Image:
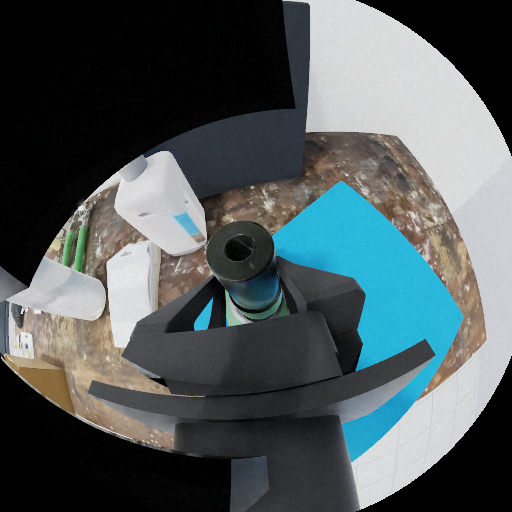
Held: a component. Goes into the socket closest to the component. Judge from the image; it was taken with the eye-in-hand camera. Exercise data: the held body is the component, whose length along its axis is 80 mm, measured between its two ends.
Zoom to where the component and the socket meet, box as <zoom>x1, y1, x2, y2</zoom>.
<zoom>190, 220, 310, 340</zoom>
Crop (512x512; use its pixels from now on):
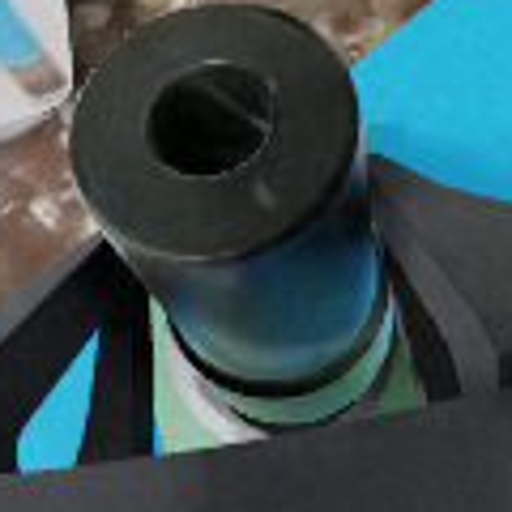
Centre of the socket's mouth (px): (279, 335)
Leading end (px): (289, 322)
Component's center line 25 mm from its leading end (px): (272, 279)
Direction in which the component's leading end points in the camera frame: [0.13, 0.51, 0.85]
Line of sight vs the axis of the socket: 9°
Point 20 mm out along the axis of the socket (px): (270, 322)

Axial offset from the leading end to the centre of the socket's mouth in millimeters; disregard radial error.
Hard to tell from nearly end-on: about 11 to 31 mm. A look from the side would help.
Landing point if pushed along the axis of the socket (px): (294, 331)

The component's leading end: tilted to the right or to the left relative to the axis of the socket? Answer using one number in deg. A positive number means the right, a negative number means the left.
2

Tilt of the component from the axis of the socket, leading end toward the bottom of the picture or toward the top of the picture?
Down

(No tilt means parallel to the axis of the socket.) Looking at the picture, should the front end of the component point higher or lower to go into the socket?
higher
